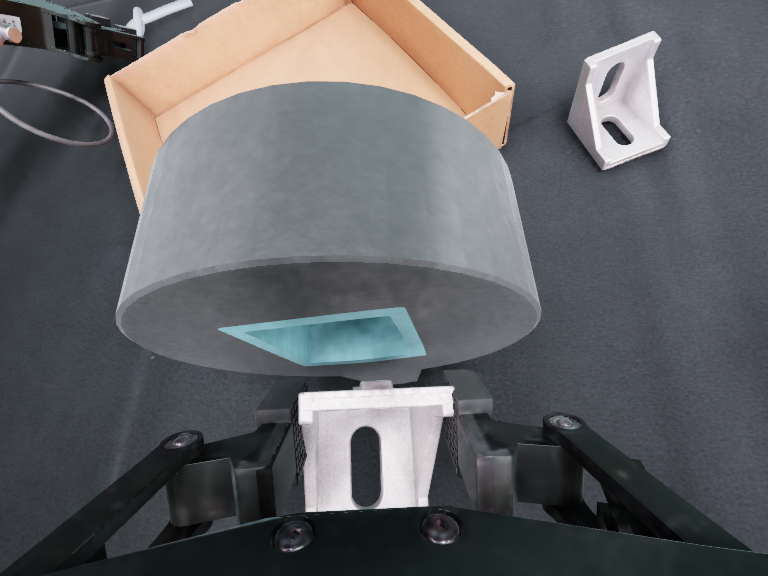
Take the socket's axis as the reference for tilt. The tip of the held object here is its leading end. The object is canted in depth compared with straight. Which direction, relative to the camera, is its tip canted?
Toward the camera

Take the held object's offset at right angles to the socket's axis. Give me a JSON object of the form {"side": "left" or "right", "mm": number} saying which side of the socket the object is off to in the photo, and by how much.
{"side": "right", "mm": 7.2}
